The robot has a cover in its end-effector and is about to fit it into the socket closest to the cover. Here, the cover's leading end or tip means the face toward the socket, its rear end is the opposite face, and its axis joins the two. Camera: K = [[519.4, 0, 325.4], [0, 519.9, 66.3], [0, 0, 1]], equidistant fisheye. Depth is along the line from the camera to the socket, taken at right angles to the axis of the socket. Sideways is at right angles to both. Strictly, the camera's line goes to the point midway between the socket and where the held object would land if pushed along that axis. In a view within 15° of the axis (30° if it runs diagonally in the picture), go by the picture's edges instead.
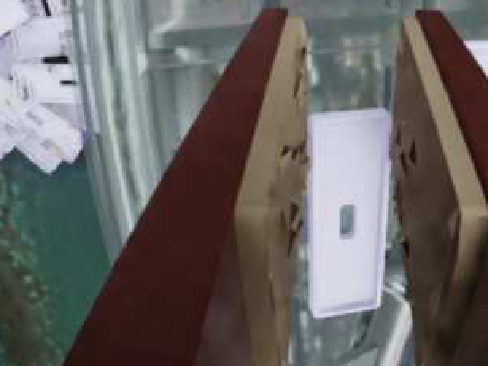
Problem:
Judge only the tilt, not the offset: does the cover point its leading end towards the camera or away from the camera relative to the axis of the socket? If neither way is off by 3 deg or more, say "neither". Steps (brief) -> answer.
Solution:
If it were straight, the cover would be seen about 34° from end-on
It's seen about 36° from end-on
Its rear end leans 36 - 34 = 2° away from the camera, so its leading end points towards the camera
=> neither
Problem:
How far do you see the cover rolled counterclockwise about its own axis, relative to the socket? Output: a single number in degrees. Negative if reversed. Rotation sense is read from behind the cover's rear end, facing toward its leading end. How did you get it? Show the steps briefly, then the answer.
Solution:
Across its leading end, its midline runs from [307, 221] to [380, 211]
Matched to the socket, that would run from [307, 223] to [381, 210]
So it's rolled about 2° clockwise
=> -2
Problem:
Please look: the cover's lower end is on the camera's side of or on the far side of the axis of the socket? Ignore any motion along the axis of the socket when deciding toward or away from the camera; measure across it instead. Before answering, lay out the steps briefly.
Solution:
Leading end at [344, 217], socket at [365, 173]
Gap along the axis ≈ 4.8 mm
Pushed straight in, it lands at [336, 203]
Its miss has a component of 8.7 px away from the camera
Scale that way ≈ 5.14 px/mm
Offset = 8.7 / 5.14 = 1.7 mm
=> far side
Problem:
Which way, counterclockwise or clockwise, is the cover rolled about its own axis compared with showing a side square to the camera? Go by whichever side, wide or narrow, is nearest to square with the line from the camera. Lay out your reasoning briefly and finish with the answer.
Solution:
Across its leading end, its midline runs from [307, 221] to [380, 211]
Square to the camera, that would run from [311, 235] to [378, 198]
So it's rolled about 25° clockwise
=> clockwise
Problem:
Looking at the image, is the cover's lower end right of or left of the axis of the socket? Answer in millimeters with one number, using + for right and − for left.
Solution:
-6.7
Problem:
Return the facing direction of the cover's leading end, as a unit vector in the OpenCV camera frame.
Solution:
[-0.25, -0.26, 0.93]
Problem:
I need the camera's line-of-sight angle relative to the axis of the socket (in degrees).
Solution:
32 deg
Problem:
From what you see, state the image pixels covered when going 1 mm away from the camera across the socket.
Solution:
5.2
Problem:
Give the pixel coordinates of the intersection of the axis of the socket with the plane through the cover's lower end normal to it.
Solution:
[375, 185]
